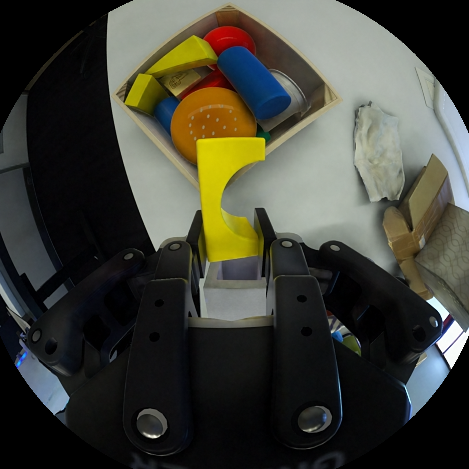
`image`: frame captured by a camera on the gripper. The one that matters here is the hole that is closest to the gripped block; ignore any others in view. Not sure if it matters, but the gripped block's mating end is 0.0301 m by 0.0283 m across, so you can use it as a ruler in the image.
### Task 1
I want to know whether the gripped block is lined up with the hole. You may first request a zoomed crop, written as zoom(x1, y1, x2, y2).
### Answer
zoom(90, 140, 350, 400)
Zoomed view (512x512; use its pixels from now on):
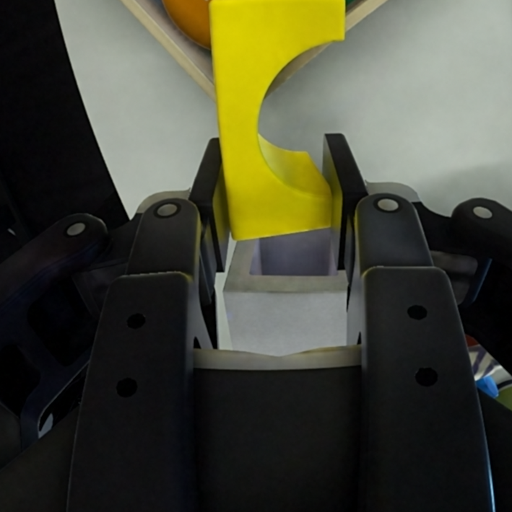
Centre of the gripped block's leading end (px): (274, 205)
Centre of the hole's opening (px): (294, 249)
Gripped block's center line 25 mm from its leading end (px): (271, 127)
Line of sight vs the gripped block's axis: 56°
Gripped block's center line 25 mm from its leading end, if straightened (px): (271, 124)
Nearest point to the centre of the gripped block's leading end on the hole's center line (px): (293, 183)
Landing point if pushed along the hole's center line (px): (276, 277)

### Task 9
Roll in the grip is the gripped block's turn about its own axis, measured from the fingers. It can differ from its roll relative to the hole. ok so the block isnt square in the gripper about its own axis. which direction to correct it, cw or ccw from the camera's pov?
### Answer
cw

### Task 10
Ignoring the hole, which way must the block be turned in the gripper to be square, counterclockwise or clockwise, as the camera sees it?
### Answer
It must be turned clockwise in the gripper.

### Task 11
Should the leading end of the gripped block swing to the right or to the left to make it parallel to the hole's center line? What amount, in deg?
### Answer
0°

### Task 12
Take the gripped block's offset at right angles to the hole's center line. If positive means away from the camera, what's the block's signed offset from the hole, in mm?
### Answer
-16.7 mm

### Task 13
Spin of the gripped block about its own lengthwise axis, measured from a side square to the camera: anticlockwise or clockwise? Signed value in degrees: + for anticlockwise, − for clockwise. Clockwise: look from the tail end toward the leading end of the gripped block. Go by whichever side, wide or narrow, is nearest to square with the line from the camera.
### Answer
10

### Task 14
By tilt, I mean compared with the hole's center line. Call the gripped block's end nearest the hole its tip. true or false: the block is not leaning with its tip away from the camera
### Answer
false

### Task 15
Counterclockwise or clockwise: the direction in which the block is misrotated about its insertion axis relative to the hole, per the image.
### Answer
counterclockwise
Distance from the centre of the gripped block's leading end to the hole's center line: 17.9 mm
